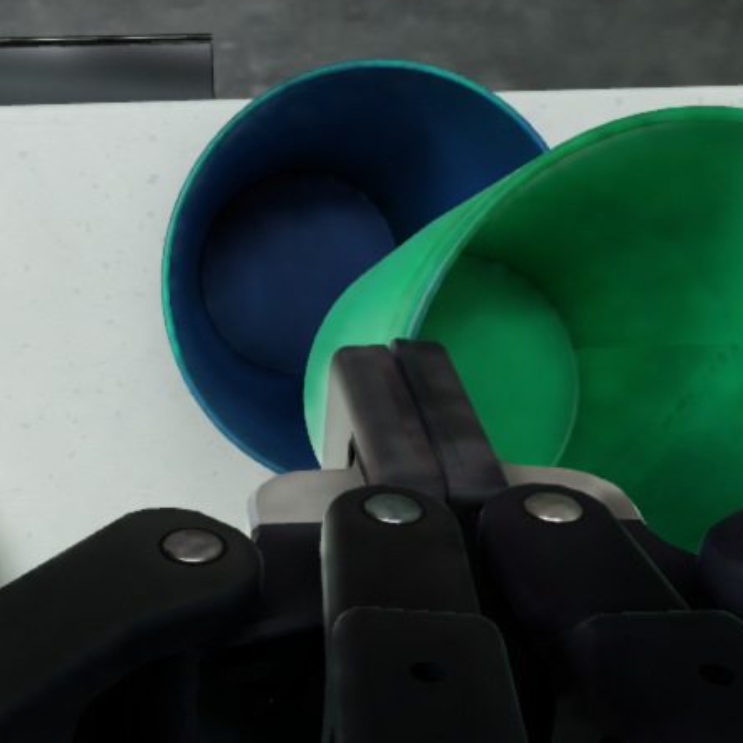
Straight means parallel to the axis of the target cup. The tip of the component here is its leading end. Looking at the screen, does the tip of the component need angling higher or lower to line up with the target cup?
Higher
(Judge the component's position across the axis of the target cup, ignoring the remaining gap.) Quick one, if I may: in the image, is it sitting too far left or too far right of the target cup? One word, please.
right
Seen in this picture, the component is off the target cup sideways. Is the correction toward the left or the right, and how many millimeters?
Toward the left, 9 mm
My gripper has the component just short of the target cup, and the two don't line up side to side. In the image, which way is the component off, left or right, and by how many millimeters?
Right, 9 mm
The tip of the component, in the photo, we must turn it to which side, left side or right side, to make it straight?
right
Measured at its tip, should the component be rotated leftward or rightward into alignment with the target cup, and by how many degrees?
Rightward, 5.4°
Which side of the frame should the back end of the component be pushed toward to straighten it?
Left
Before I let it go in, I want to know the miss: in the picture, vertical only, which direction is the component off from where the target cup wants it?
Down
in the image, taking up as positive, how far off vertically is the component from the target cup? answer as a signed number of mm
-19 mm
